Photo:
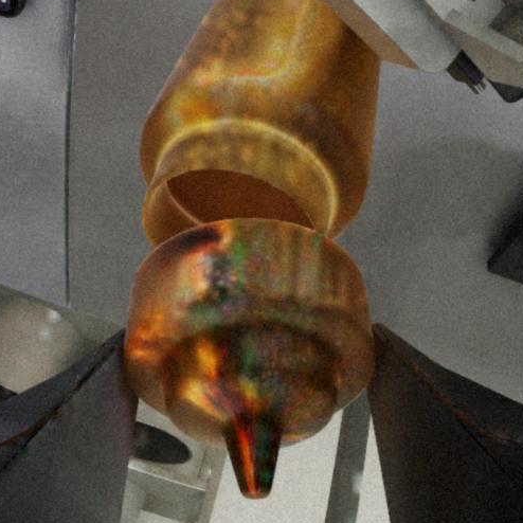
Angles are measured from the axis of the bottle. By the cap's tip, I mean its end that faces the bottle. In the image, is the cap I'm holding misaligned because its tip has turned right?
No

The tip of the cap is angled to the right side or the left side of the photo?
It is angled to the left side.

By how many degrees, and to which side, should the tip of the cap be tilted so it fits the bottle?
12° to the right

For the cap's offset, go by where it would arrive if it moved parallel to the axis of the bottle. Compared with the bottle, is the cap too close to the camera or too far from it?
Too close

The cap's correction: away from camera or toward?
Away from the camera.

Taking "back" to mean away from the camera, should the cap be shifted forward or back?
back

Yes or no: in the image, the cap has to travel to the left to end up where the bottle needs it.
Yes

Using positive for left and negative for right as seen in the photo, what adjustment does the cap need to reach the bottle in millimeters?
+9.3 mm

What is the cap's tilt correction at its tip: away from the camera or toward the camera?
The tip needs 6° toward the camera.

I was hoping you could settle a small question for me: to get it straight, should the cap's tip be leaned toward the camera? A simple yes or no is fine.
Yes

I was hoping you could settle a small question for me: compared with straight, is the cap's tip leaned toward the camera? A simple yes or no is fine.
No
